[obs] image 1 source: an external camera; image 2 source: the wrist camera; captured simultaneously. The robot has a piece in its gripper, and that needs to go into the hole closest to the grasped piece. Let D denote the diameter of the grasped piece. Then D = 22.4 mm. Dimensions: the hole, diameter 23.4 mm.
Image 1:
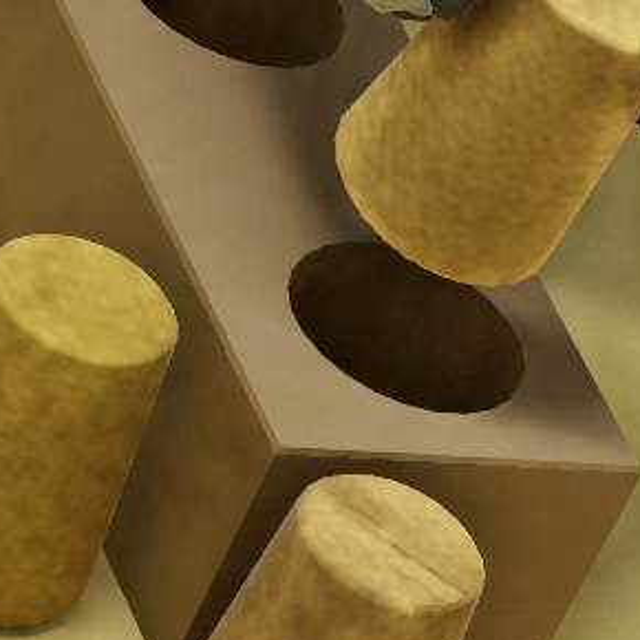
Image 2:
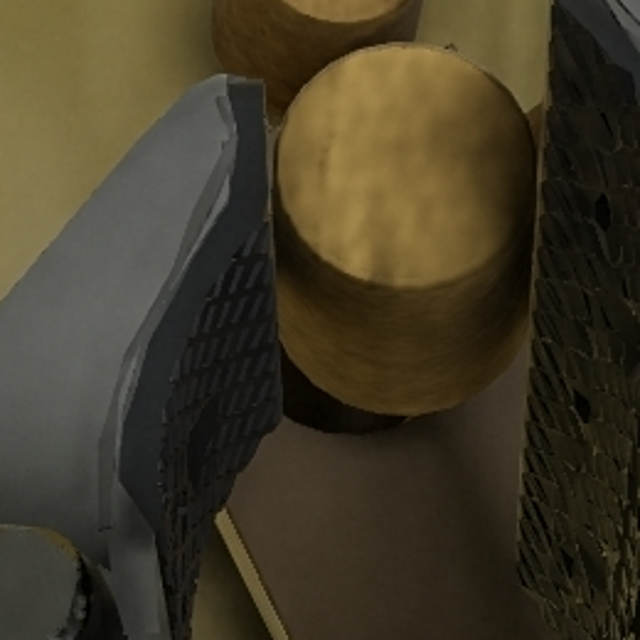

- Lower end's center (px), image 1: (441, 192)
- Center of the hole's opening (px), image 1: (407, 327)
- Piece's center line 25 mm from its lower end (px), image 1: (578, 13)
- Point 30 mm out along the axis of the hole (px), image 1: (533, 76)
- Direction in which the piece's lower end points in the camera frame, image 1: [-0.49, 0.59, 0.64]
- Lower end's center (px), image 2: (402, 282)
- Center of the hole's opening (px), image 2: (350, 304)
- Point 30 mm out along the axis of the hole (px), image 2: (394, 248)
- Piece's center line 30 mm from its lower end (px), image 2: (405, 162)
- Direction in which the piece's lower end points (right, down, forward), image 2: [0.01, 0.35, 0.94]
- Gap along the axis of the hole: 15 mm
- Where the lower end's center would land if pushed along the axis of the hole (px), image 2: (379, 307)
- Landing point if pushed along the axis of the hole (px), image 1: (379, 314)
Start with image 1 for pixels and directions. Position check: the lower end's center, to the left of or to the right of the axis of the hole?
Left
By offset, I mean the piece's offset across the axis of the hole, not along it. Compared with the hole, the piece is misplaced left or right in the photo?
Left
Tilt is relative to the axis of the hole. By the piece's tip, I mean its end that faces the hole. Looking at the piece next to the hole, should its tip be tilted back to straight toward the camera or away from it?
Its tip should be tilted back toward the camera.
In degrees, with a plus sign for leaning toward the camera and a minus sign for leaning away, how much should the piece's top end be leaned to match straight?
-6°
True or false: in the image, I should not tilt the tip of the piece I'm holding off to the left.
True
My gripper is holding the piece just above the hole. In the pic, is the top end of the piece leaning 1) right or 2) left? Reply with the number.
1
